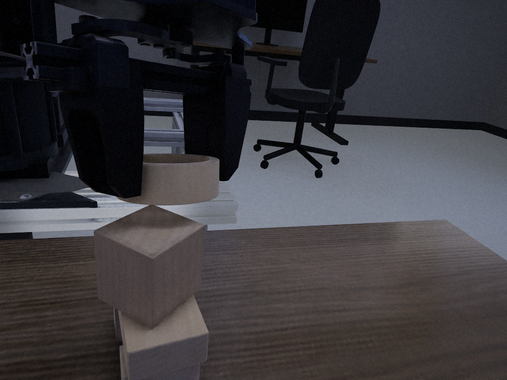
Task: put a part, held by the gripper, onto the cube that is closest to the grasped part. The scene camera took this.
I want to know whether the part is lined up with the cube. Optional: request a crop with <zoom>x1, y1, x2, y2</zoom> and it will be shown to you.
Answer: <zoom>60, 100, 290, 330</zoom>
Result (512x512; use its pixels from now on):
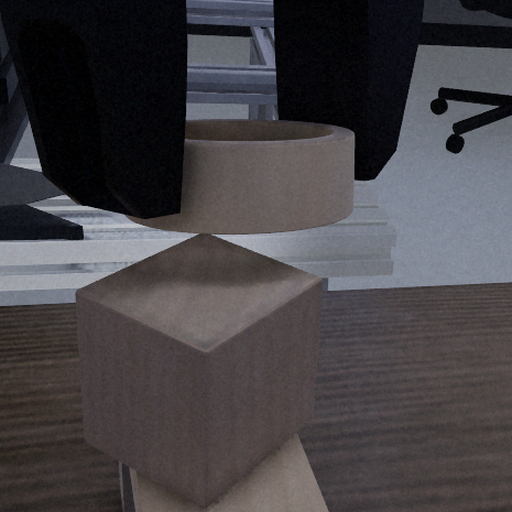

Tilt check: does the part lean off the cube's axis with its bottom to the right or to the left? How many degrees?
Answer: right, 1°

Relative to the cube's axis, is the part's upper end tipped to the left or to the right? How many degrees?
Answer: left, 1°

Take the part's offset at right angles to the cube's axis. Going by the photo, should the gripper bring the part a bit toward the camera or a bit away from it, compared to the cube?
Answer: A bit toward the camera, 18 mm.

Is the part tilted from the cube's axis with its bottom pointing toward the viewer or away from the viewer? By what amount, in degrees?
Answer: toward, 13°

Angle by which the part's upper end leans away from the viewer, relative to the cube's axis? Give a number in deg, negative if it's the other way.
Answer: 13

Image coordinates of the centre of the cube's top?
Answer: (204, 282)

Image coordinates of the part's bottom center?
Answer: (242, 209)

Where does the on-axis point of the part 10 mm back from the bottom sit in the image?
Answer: (241, 157)

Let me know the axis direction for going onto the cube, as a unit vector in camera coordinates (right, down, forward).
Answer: [-0.11, 0.91, 0.40]

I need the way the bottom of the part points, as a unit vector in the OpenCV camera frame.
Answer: [-0.03, 0.98, 0.19]

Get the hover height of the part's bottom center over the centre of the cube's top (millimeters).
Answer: 5 mm

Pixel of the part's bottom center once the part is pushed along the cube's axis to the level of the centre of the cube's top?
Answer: (241, 234)

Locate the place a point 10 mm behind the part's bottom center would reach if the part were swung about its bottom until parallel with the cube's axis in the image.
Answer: (243, 160)

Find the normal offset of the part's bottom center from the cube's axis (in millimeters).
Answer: 19 mm
